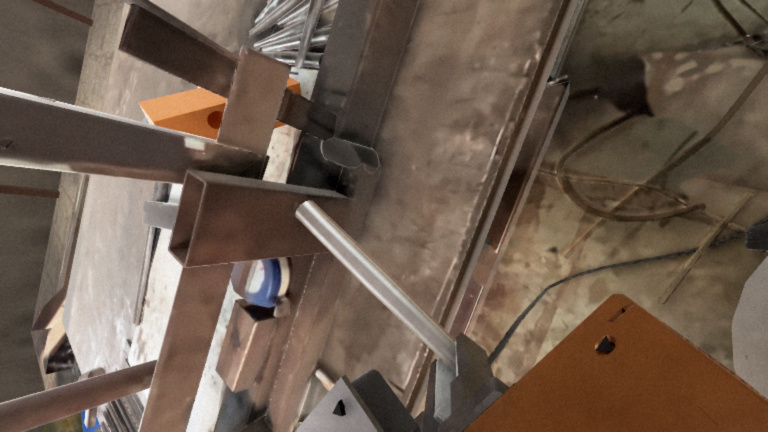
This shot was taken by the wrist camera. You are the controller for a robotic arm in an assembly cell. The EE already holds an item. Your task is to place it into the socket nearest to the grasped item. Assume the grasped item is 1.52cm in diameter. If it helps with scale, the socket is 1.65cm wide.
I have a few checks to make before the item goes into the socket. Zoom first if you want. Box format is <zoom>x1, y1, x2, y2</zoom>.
<zoom>130, 40, 380, 290</zoom>
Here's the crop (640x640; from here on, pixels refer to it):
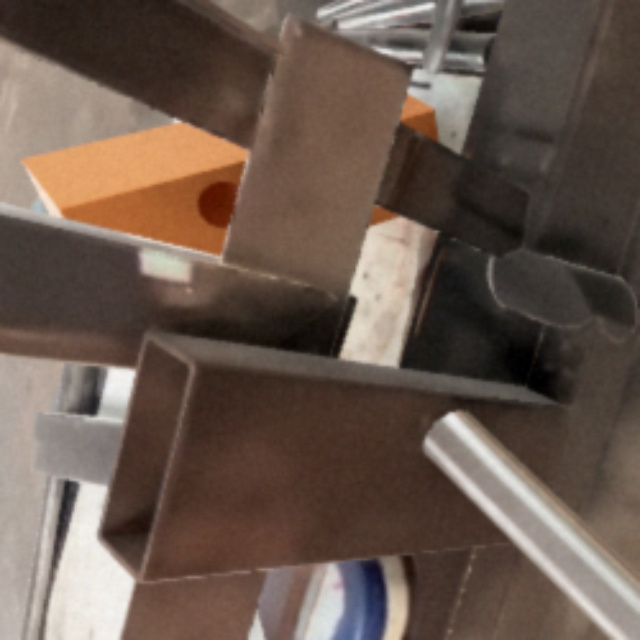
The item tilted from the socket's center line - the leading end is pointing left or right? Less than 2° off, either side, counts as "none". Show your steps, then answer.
Leading end at (445, 431)
50 mm back along its center line: (575, 558)
If it were straight, that would be at (562, 546)
The difference has a component of 14.6 px right
At about 4.07 px/mm, that's 14.6 / 4.07 = 3.6 mm
Its tail end leans asin(3.6 / 50) = 4° that way, so its leading end points left
Answer: Left
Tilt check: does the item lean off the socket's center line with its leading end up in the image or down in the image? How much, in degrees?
11° up
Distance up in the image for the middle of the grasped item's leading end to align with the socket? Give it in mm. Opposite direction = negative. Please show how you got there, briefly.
Leading end at (445, 431), socket at (223, 205)
Gap along the axis ≈ 140.1 mm
Pushed straight in, it lands at (230, 221)
Its miss has a component of 17.9 px down in the image
Scale that way ≈ 2.81 px/mm
Offset = 17.9 / 2.81 = 6.4 mm
Answer: 6.4
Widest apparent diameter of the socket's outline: 52 px
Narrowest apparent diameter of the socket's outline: 46 px
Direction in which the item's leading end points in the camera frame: [-0.71, -0.62, 0.33]
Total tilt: 11°
